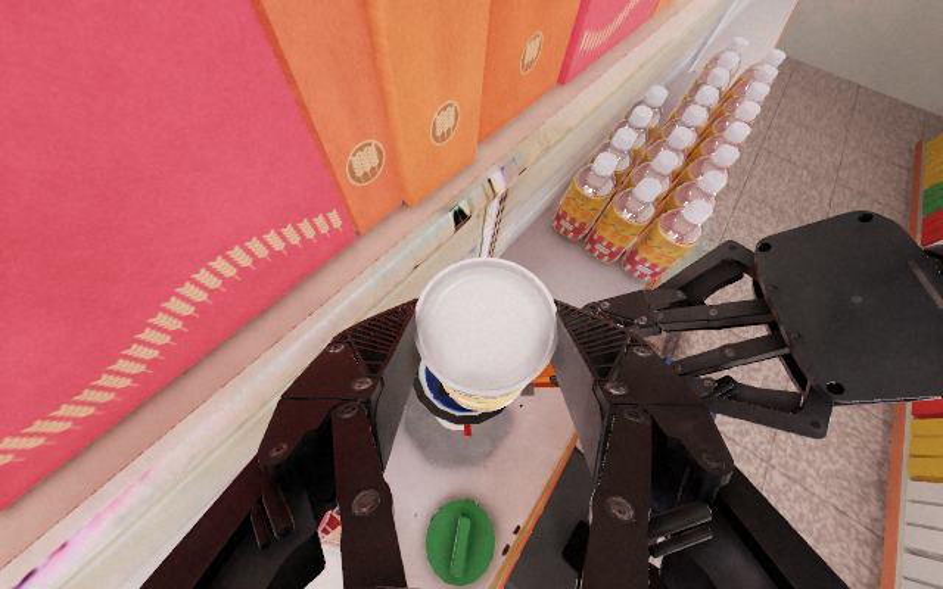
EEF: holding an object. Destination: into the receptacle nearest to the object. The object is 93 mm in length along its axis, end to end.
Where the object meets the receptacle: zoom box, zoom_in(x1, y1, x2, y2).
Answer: zoom_in(400, 290, 600, 490)
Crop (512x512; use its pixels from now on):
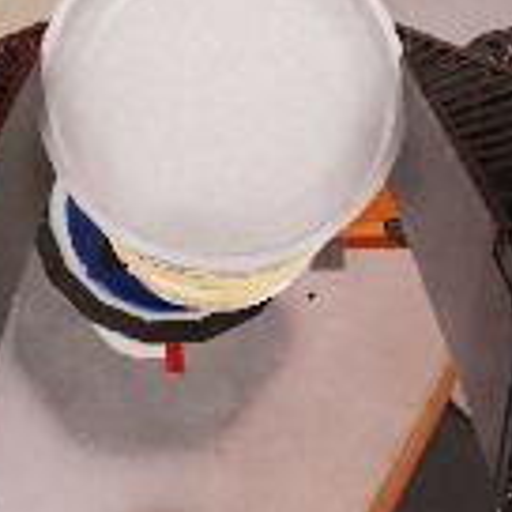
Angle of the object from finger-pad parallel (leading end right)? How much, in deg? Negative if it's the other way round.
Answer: 0
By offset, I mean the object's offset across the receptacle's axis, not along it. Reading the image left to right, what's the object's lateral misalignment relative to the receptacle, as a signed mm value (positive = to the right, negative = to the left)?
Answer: +11.6 mm
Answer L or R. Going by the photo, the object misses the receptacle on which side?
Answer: R
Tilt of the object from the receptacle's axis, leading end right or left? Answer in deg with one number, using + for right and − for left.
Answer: 5
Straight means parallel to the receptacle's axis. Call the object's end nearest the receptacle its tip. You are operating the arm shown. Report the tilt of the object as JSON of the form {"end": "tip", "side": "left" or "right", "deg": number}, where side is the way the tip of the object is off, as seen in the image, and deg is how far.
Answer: {"end": "tip", "side": "right", "deg": 5}
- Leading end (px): (214, 191)
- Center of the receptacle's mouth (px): (170, 191)
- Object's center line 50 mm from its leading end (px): (216, 143)
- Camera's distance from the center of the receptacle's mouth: 22.5 cm
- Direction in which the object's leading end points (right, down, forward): [0.02, 0.41, 0.91]
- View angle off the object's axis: 12°
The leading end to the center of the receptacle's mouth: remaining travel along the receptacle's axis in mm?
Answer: Unclear when looking along the axis: probably 0 to 9 mm. A side view would help.
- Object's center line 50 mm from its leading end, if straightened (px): (236, 141)
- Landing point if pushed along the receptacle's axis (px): (212, 194)
